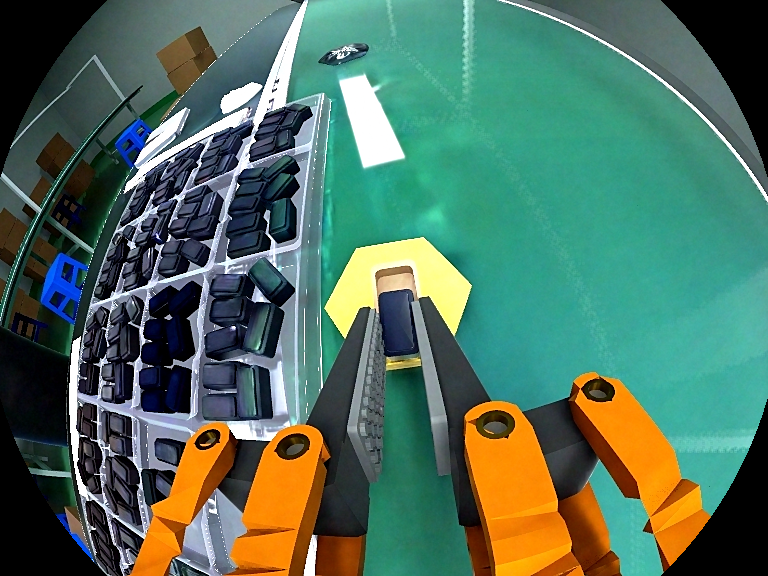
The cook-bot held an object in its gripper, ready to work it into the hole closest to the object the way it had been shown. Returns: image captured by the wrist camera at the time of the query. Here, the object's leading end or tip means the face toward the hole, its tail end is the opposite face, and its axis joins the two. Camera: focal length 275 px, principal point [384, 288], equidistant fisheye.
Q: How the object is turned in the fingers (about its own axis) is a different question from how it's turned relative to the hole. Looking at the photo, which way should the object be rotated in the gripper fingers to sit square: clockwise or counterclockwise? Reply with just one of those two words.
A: counterclockwise

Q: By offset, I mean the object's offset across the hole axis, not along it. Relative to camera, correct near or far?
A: Far

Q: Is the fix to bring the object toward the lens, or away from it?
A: Away from the lens, 15.6 mm.
